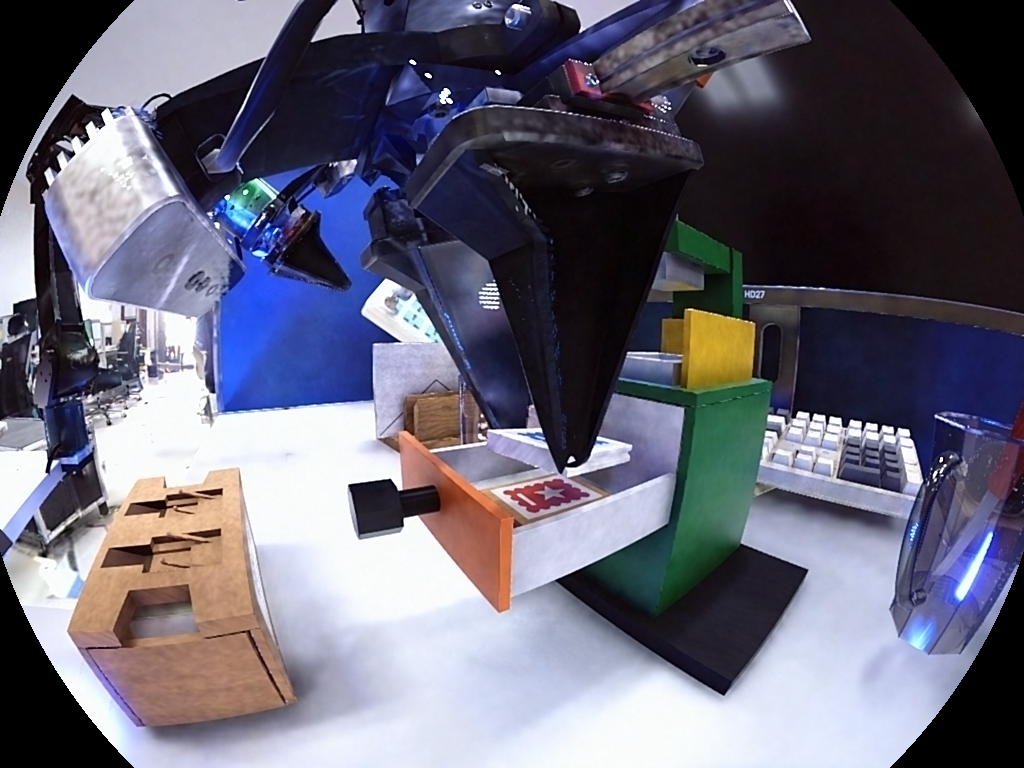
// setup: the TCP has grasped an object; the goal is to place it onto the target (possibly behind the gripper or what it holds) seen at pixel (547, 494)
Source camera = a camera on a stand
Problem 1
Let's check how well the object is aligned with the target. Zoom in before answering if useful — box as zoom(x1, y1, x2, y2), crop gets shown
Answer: zoom(430, 330, 740, 640)
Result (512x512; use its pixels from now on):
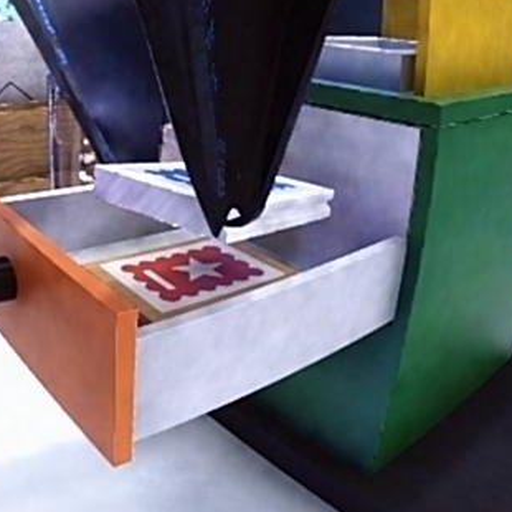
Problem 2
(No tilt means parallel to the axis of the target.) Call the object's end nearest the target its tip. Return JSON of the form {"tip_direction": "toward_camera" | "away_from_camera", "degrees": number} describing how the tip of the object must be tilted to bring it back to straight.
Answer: {"tip_direction": "away_from_camera", "degrees": 6.7}
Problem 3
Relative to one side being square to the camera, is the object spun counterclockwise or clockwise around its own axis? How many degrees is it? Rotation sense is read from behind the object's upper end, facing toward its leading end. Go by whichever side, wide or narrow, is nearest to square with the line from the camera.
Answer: Clockwise, 32.1 degrees
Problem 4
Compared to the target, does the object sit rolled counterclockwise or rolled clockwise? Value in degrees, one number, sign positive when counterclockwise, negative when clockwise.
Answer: 16.9
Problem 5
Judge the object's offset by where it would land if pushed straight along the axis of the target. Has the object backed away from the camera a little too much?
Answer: No
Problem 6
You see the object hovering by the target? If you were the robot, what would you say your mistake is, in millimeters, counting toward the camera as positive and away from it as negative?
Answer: +11 mm
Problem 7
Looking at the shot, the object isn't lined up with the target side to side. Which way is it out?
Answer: Right
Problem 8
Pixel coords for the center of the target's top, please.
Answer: (193, 271)
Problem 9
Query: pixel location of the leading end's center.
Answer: (218, 208)
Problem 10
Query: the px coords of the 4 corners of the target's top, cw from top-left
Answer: (80, 263), (222, 233), (306, 275), (152, 323)
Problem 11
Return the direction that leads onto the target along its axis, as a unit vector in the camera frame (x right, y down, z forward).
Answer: [-0.03, 0.99, 0.14]
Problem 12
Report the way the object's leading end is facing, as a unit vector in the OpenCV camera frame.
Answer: [-0.15, 0.99, 0.04]
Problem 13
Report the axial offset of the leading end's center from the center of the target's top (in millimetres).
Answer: 19 mm
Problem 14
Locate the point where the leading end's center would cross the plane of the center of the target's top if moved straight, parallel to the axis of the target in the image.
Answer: (211, 294)
